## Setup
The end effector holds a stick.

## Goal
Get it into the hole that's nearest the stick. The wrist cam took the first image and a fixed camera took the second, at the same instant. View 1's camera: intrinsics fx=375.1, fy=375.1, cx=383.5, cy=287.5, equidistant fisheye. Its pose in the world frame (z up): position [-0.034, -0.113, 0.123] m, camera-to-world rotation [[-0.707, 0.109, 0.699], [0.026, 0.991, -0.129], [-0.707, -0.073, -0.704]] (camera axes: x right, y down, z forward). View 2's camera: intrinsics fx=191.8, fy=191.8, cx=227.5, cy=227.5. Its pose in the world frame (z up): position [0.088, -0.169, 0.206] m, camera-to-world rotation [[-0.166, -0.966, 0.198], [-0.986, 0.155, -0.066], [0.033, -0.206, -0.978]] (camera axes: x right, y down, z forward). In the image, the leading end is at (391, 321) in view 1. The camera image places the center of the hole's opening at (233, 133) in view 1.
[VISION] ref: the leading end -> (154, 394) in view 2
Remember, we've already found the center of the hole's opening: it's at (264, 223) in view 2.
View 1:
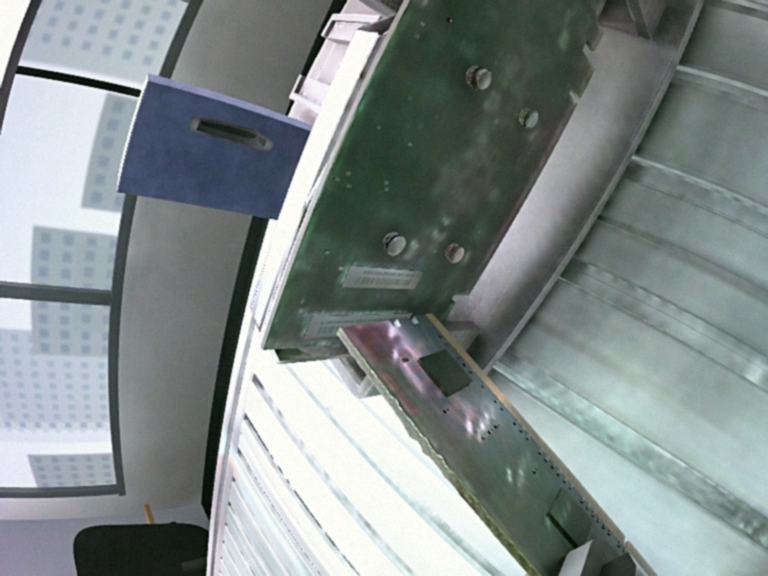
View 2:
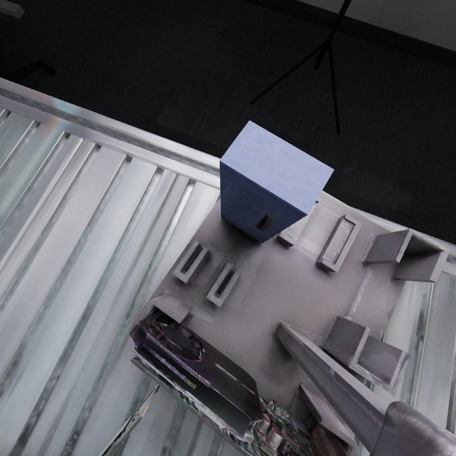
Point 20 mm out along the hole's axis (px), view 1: (243, 145)
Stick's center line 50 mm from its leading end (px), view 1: (552, 513)
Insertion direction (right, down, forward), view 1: [-0.54, -0.59, 0.60]
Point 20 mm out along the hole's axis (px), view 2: (250, 246)
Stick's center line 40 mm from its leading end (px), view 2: (112, 446)
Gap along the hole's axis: 130 mm
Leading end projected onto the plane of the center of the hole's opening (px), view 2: (263, 223)
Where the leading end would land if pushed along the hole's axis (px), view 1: (236, 135)
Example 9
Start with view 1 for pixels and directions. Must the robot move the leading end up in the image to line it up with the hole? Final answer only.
Yes
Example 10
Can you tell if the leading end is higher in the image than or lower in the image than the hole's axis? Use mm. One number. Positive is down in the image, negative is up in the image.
2
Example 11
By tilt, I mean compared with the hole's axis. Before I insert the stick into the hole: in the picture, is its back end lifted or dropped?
Dropped
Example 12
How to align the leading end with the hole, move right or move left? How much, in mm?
Left, 1 mm
